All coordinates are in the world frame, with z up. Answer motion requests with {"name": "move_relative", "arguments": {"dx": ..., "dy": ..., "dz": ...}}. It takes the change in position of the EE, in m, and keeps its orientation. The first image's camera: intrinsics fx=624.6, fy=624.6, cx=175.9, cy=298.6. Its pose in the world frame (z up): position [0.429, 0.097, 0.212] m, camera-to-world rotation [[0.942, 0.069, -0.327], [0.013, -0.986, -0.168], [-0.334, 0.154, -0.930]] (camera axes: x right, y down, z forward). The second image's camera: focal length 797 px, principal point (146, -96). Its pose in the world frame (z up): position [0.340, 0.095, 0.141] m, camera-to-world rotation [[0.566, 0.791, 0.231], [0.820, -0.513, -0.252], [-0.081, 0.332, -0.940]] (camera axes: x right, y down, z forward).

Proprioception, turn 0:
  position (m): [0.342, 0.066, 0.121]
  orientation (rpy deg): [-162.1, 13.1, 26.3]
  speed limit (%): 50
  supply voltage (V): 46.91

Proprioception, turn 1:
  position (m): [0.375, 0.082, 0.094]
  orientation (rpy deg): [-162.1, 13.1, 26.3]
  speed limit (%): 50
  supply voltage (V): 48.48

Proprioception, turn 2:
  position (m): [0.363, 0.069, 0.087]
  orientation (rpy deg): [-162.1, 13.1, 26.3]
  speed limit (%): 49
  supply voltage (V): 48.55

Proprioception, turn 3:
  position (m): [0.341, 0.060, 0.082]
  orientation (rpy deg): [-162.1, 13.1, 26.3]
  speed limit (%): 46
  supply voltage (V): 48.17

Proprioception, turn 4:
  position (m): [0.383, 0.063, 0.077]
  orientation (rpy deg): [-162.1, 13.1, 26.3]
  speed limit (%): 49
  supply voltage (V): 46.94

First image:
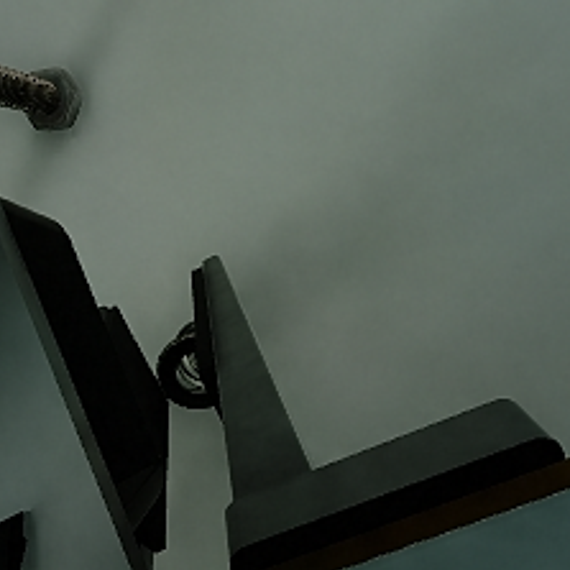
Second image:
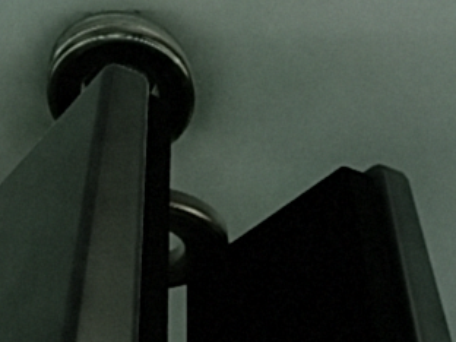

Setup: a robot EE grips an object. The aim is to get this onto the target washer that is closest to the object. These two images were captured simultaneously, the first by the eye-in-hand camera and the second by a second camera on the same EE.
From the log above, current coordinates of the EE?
[0.383, 0.063, 0.077]

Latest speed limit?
49%

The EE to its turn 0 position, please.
{"name": "move_relative", "arguments": {"dx": -0.041, "dy": 0.003, "dz": 0.044}}

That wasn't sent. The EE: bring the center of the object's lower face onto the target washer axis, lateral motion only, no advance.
{"name": "move_relative", "arguments": {"dx": -0.004, "dy": -0.002, "dz": 0.000}}
